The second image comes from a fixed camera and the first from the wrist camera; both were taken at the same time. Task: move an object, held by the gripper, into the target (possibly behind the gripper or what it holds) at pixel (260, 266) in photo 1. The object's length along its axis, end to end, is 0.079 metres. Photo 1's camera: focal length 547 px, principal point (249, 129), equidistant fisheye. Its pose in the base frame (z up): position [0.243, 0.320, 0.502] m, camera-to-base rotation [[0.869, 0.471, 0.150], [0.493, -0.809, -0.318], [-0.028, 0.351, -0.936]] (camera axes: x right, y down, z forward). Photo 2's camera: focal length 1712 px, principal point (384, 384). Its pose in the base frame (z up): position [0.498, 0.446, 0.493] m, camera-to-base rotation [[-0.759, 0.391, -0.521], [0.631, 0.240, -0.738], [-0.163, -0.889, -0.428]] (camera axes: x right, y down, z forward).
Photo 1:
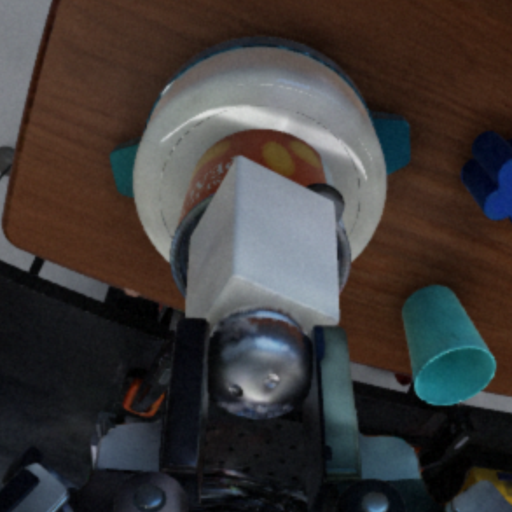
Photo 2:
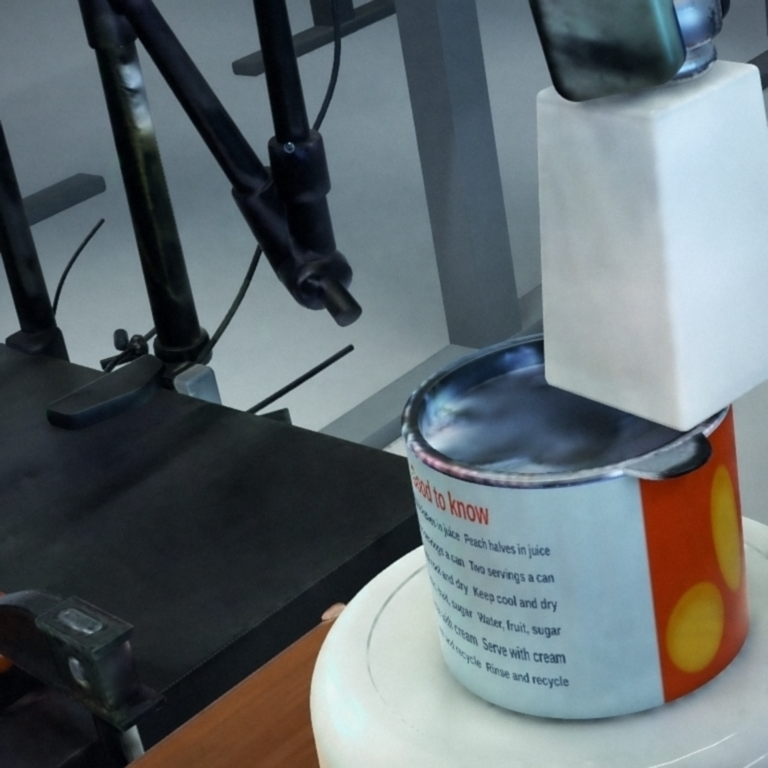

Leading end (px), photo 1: (261, 220)
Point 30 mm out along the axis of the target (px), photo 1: (259, 320)
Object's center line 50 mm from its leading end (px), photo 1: (260, 316)
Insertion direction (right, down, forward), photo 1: [0.03, -0.35, 0.94]
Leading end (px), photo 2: (673, 372)
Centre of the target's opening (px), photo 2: (563, 397)
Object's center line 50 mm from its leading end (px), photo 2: (655, 120)
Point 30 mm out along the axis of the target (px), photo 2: (544, 256)
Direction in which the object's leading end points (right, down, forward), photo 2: [0.14, 0.88, 0.44]
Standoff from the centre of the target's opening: 6 mm
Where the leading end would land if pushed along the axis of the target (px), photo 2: (676, 400)
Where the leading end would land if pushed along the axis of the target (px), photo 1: (261, 211)
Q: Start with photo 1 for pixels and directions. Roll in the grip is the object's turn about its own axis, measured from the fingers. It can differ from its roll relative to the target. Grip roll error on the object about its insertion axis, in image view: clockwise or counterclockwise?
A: clockwise
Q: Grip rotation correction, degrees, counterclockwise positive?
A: +24.1°
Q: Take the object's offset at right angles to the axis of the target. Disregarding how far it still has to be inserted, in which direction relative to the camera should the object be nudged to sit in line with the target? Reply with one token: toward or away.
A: away
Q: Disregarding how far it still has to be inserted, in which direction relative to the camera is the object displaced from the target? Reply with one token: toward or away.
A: toward
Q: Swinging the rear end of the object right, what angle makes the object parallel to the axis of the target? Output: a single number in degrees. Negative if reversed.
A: -0.4
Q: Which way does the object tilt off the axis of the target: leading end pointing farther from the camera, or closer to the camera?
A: Farther
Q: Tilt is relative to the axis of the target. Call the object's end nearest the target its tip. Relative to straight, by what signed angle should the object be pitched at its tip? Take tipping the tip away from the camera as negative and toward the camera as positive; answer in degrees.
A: +1.6°
